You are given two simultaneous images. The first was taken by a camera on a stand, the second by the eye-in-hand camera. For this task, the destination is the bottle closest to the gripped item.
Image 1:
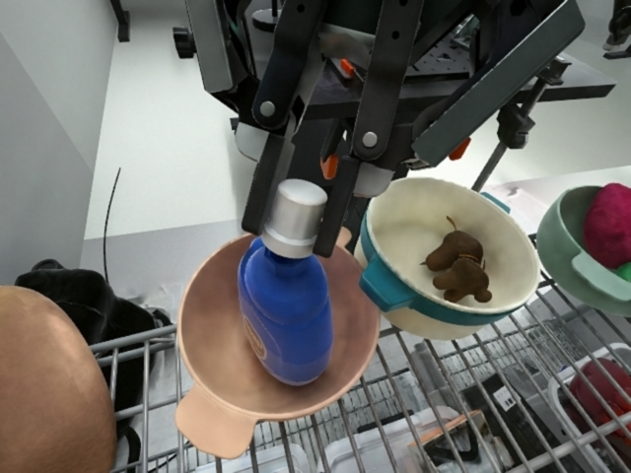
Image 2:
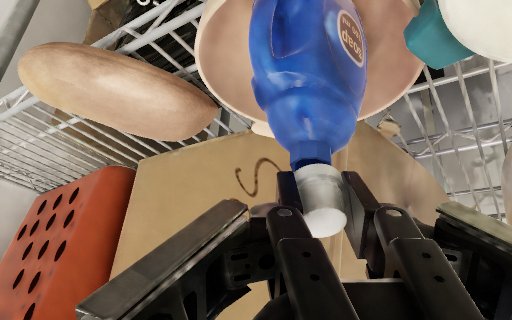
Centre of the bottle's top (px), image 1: (286, 248)
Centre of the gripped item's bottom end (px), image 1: (289, 239)
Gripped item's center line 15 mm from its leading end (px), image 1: (298, 209)
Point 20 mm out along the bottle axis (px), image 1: (285, 218)
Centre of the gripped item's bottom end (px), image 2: (314, 182)
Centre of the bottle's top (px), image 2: (310, 167)
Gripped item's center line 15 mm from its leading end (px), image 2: (319, 208)
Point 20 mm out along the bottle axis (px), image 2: (310, 207)
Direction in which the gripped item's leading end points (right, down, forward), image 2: [-0.04, -0.68, 0.73]
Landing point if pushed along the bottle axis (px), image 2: (314, 167)
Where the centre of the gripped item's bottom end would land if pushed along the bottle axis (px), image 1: (289, 250)

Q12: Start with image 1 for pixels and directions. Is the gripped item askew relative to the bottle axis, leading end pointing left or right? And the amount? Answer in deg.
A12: 13° left

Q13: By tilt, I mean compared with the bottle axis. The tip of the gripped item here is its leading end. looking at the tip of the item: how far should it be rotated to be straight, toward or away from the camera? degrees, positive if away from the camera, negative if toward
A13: +16°

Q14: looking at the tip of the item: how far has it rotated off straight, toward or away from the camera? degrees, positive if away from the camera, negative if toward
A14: -16°

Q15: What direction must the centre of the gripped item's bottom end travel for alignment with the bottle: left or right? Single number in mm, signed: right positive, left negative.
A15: -1.5

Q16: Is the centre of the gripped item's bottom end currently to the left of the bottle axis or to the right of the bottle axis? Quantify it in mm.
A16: 1.5 mm right
